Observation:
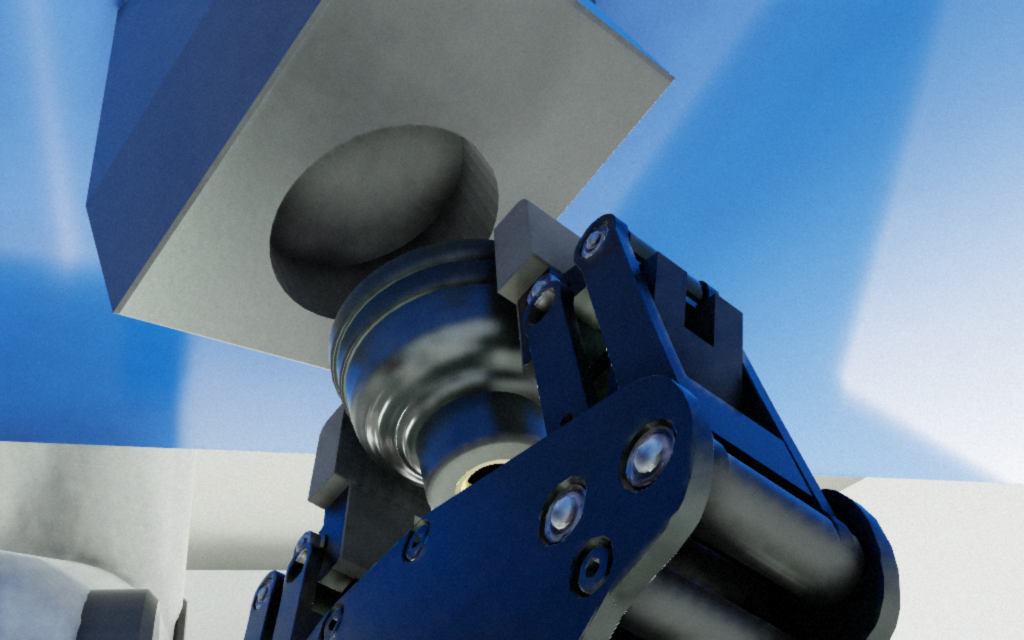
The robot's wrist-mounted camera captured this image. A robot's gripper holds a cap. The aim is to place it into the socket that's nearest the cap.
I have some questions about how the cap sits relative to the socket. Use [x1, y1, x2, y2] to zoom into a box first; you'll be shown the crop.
[90, 0, 720, 630]
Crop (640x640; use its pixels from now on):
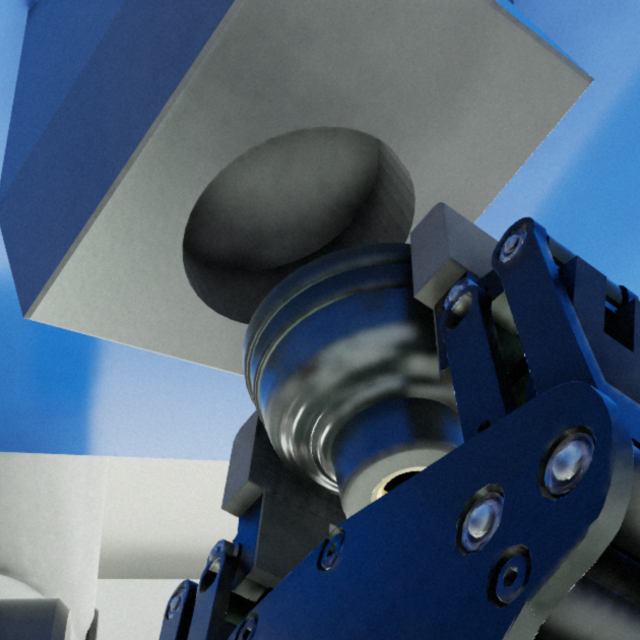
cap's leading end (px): (372, 344)
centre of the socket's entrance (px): (304, 233)
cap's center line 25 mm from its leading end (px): (402, 460)
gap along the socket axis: 31.2 mm
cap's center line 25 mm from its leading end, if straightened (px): (439, 458)
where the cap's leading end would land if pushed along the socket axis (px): (305, 230)
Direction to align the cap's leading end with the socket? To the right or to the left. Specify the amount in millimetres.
left, 0.5 mm
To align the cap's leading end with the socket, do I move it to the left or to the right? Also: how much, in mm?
left, 0.5 mm
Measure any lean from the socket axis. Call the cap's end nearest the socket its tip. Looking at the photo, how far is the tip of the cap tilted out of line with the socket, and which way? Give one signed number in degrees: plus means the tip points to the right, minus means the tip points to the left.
10.7°
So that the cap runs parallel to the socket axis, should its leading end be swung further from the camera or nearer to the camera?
nearer
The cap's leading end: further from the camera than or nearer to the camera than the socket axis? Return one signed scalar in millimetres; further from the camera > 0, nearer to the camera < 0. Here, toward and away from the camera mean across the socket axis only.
-0.6
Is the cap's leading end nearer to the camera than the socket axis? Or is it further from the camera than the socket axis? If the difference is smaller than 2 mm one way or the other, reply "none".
none
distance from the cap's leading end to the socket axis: 0.8 mm
